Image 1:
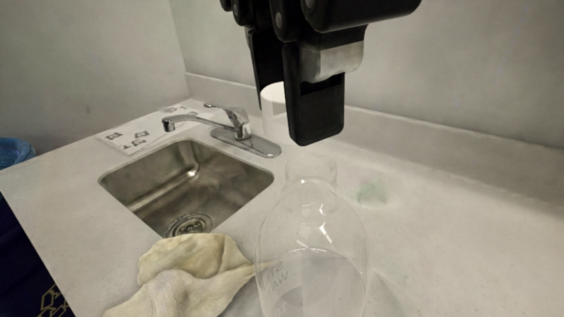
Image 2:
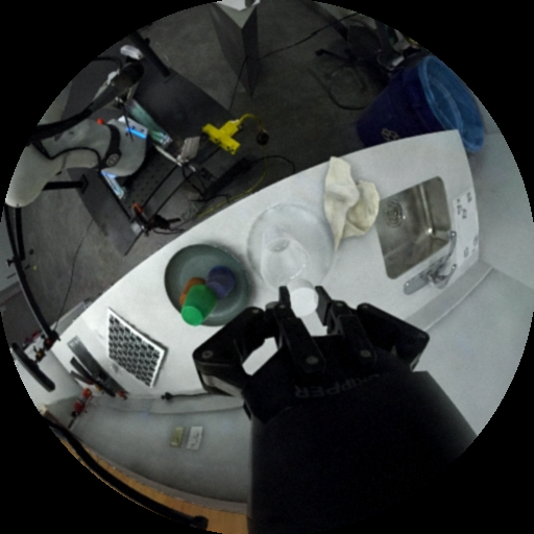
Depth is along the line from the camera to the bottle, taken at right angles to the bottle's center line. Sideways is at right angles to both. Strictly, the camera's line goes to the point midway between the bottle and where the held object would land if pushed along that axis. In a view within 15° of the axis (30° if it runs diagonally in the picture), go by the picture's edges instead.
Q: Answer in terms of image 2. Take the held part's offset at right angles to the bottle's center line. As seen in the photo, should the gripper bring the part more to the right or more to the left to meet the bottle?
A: It should bring it more to the left.

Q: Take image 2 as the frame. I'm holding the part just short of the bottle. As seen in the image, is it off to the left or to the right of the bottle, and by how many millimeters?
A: To the right, 4.6 mm

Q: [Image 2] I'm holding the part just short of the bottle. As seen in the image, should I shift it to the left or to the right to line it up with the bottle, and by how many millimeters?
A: To the left, 4.6 mm

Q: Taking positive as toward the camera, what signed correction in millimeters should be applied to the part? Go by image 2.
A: -4.5 mm

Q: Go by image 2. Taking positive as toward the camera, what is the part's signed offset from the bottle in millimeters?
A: +4.5 mm

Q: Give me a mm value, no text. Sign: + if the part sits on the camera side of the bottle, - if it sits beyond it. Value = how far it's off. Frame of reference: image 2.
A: 4.5
